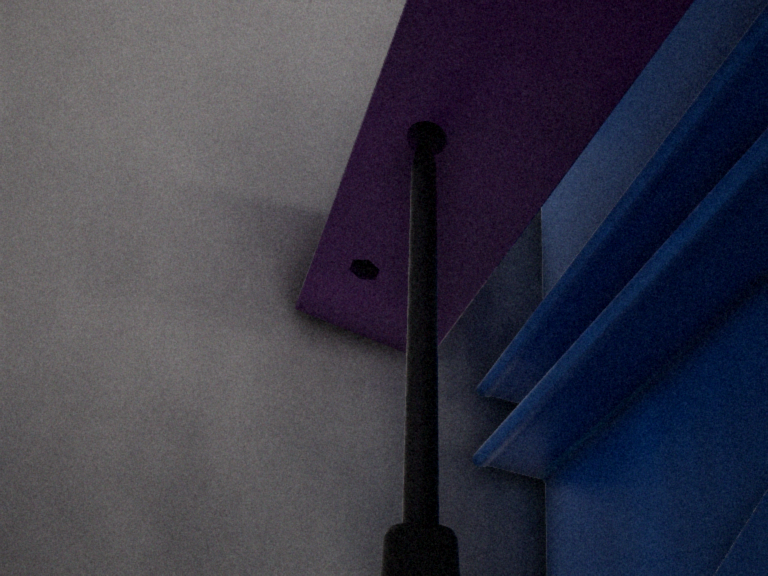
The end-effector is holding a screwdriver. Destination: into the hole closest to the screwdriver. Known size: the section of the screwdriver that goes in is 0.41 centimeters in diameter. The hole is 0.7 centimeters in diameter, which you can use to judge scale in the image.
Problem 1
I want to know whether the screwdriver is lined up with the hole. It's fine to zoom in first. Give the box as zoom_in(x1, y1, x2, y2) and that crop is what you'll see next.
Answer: zoom_in(310, 70, 520, 280)
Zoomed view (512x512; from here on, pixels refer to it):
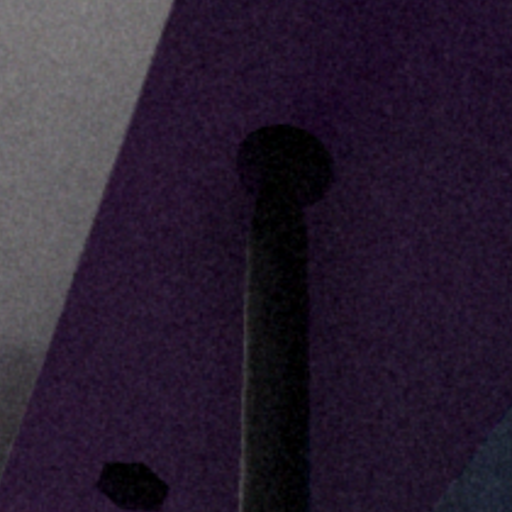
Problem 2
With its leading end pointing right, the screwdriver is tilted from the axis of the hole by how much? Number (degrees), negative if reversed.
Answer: -12
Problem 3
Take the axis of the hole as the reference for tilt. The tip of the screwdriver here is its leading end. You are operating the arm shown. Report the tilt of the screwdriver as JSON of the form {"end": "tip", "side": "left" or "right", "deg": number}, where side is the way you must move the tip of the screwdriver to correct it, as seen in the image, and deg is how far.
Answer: {"end": "tip", "side": "right", "deg": 12}
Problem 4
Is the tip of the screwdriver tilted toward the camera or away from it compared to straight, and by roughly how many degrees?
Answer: Toward the camera, 2°
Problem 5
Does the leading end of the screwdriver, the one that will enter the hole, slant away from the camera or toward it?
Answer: toward
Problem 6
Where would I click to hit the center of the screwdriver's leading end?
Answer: (278,175)
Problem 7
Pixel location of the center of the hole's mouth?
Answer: (284,167)
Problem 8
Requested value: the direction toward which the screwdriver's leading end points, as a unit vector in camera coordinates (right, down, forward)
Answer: [0.04, -0.80, 0.59]
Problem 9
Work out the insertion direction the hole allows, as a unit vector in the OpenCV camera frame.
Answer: [0.24, -0.73, 0.64]
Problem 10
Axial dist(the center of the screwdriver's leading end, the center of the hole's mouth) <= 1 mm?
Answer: Yes
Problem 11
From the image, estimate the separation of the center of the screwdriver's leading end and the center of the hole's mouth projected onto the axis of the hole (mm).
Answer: 1 mm
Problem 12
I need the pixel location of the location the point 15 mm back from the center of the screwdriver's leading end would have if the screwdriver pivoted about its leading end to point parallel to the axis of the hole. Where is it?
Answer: (231,315)
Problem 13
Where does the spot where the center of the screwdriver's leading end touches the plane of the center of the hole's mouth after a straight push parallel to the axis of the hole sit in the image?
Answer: (280,169)
